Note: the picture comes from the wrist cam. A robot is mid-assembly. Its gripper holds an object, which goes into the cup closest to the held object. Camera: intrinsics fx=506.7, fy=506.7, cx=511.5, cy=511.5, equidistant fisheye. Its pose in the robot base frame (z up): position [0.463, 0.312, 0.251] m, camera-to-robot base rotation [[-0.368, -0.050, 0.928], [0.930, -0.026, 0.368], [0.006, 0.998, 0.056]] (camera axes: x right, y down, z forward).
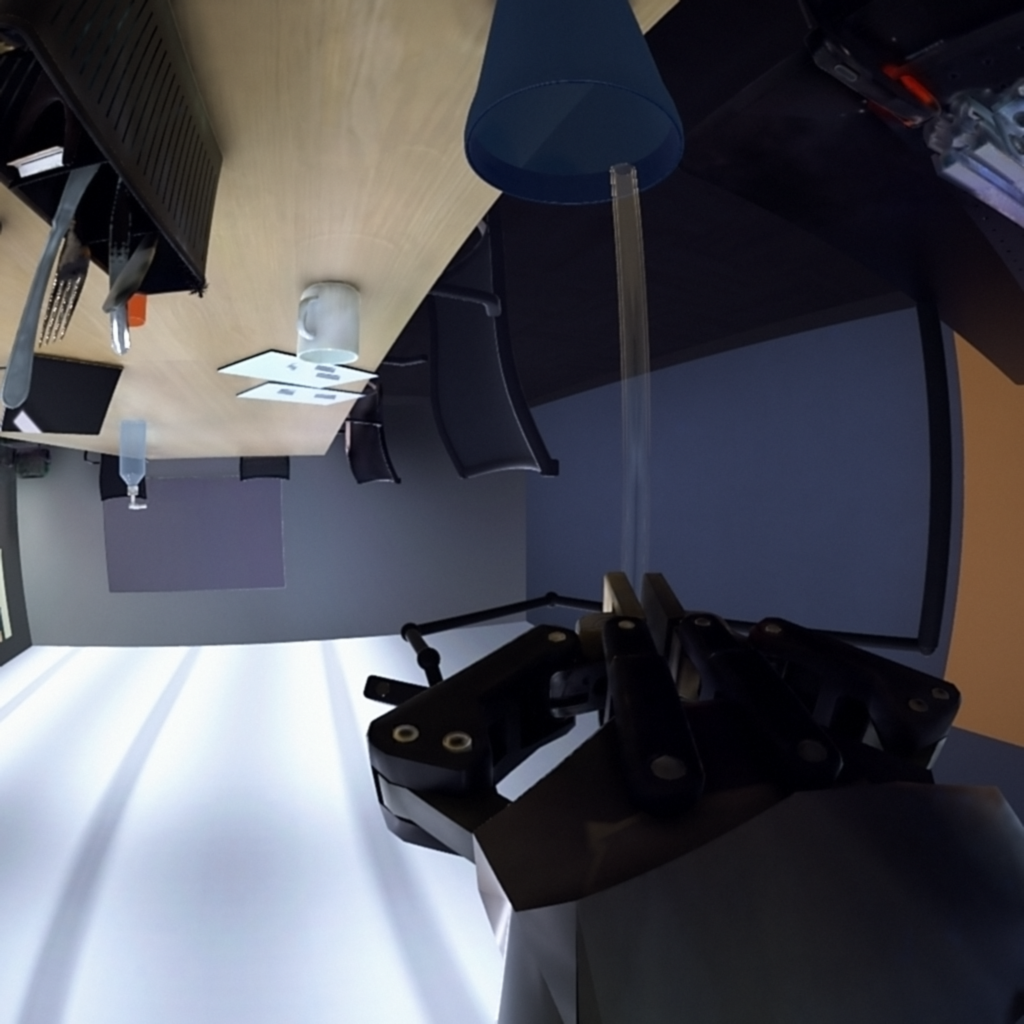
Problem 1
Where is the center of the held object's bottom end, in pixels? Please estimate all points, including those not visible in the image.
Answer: (622, 169)
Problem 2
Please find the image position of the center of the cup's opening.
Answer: (574, 152)
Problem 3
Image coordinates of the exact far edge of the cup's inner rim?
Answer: (582, 203)
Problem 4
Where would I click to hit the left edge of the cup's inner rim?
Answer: (471, 163)
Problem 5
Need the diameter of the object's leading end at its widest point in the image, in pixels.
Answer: 25
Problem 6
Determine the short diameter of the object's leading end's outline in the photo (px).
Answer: 13
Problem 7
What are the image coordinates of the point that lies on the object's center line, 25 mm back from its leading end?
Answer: (627, 224)
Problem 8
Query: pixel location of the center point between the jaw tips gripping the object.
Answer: (631, 597)
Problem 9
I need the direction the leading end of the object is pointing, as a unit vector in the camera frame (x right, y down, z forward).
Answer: [0.00, -1.00, -0.07]
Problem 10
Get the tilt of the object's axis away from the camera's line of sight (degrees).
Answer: 55
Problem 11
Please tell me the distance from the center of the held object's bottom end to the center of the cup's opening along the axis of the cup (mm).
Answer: 10.8
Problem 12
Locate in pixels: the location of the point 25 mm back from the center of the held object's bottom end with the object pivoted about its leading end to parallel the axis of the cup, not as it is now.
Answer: (628, 223)
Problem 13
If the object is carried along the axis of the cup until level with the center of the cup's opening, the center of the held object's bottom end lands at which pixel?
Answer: (620, 148)
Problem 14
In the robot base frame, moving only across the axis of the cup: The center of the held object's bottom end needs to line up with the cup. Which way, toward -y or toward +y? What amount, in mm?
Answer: 14.2 mm -y
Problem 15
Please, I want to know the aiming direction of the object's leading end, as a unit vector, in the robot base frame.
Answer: [-0.01, 0.00, -1.00]
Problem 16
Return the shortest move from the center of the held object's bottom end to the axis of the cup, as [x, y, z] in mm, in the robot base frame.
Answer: [10.7, -14.2, 0.0]
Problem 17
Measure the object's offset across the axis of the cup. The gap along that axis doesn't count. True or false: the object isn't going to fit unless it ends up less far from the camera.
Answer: False
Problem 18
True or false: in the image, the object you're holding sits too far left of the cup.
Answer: False
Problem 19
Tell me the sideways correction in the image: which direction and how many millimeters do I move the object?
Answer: Left, 17.7 mm
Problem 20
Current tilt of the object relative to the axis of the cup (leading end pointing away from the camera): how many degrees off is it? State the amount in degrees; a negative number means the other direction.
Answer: 0
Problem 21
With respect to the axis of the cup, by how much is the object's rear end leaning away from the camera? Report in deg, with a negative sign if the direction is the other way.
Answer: 0
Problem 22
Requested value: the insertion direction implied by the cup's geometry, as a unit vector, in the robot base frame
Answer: [0.00, 0.00, -1.00]
